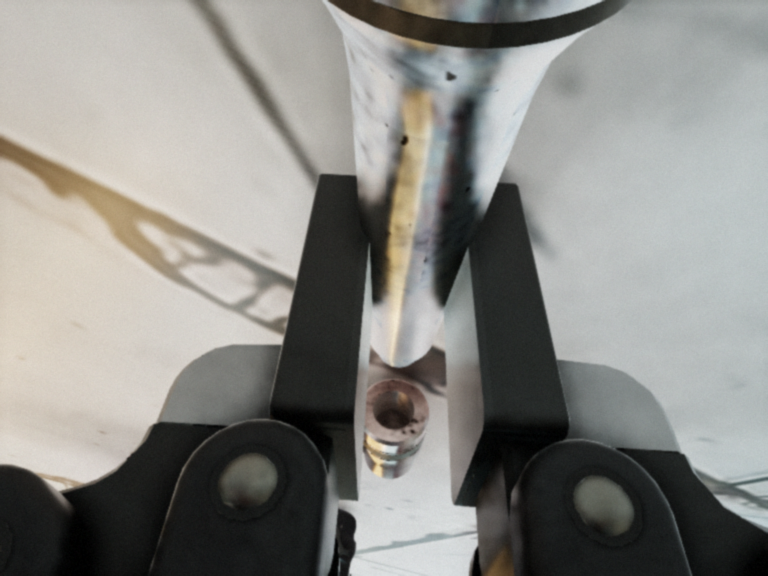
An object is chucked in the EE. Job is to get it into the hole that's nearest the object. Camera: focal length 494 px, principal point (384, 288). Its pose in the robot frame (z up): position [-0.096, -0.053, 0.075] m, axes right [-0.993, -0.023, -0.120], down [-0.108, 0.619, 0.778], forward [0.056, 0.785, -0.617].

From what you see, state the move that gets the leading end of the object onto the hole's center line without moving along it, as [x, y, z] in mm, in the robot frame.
[-0.2, 0.0, 1.5]
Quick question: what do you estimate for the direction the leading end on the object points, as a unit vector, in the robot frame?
[0.02, 0.96, -0.29]
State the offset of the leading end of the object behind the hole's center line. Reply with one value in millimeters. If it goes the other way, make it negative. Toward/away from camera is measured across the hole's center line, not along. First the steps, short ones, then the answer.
Leading end at (398, 345), hole at (393, 409)
Gap along the axis ≈ 34.5 mm
Pushed straight in, it lands at (393, 405)
Its miss has a component of 4.6 px away from the viewer
Scale that way ≈ 3.07 px/mm
Offset = 4.6 / 3.07 = 1.5 mm
Answer: +1.5
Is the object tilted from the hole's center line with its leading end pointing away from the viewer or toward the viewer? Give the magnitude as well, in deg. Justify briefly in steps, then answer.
If it were straight, the object would be seen about 31° from end-on
It's seen about 15° from end-on
Its rear end leans 31 - 15 = 16° toward the viewer, so its leading end points away from the viewer
Answer: 16 deg away
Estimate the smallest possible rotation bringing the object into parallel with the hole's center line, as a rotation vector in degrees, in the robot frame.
[17, 0, 1]
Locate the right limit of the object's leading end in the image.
(420, 348)
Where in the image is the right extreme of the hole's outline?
(414, 411)
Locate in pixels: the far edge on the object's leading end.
(400, 324)
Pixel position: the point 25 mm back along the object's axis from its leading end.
(403, 314)
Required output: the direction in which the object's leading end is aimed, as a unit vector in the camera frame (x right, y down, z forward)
[-0.01, 0.36, 0.93]
